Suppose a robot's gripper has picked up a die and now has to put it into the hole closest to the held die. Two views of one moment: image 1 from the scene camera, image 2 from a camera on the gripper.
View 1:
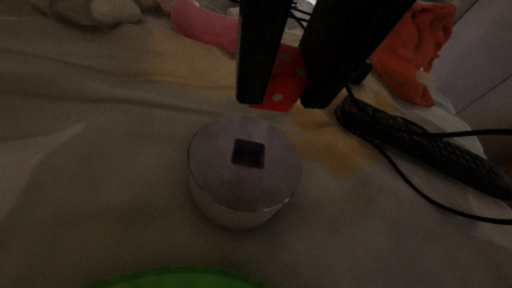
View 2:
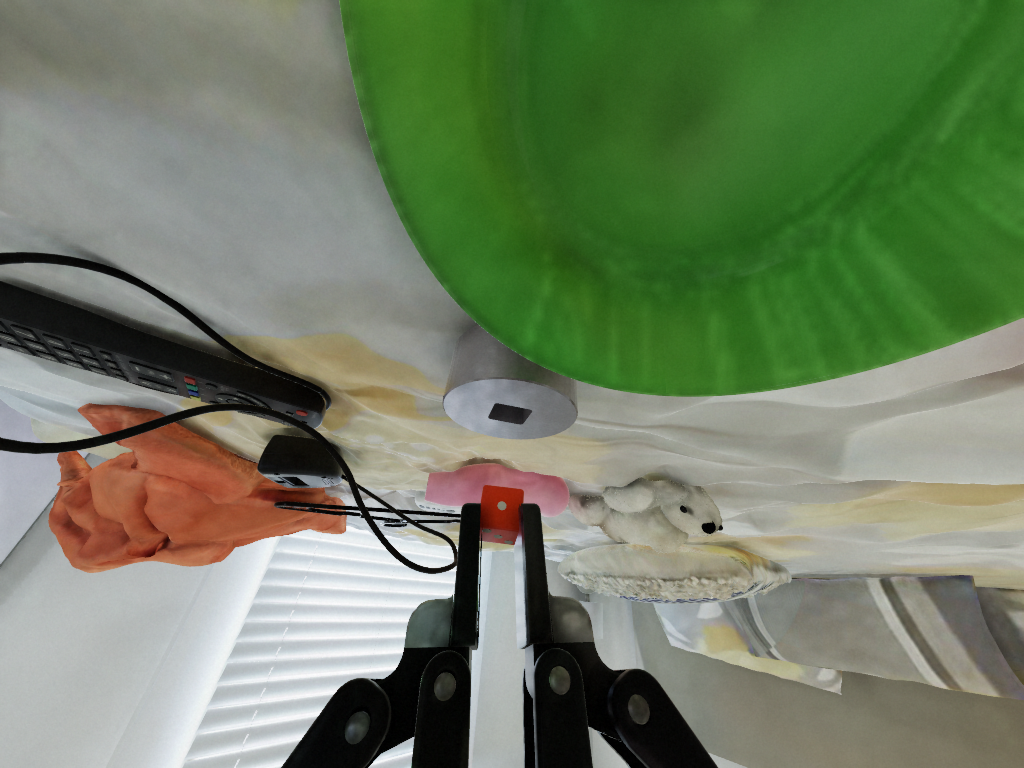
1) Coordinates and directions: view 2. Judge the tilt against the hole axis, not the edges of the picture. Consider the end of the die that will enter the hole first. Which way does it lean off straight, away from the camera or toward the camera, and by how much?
Away from the camera, 14°

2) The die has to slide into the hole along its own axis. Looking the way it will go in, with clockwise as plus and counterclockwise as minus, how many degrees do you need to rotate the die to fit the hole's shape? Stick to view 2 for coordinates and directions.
+10°

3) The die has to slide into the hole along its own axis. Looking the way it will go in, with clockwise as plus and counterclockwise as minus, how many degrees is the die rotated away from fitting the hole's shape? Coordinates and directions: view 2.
-10°

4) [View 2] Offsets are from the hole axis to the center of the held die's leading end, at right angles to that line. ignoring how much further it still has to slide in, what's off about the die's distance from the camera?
it's too far
